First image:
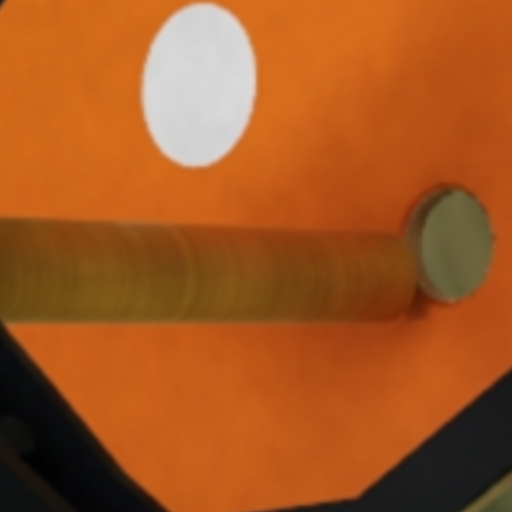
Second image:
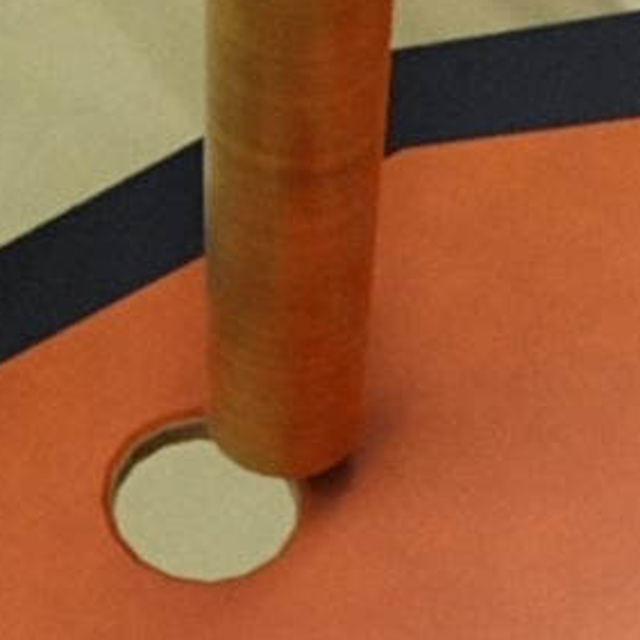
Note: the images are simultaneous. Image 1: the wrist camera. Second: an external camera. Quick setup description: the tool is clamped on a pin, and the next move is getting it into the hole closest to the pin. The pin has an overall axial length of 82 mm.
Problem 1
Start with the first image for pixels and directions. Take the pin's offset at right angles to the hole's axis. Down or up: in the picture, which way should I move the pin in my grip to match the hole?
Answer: up
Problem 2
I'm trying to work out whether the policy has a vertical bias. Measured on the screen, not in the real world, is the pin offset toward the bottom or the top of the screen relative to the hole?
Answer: Bottom
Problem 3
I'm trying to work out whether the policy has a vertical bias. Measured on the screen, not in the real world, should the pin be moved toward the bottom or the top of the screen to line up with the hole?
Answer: Top
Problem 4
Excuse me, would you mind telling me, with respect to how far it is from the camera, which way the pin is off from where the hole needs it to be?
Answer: Too far from the camera
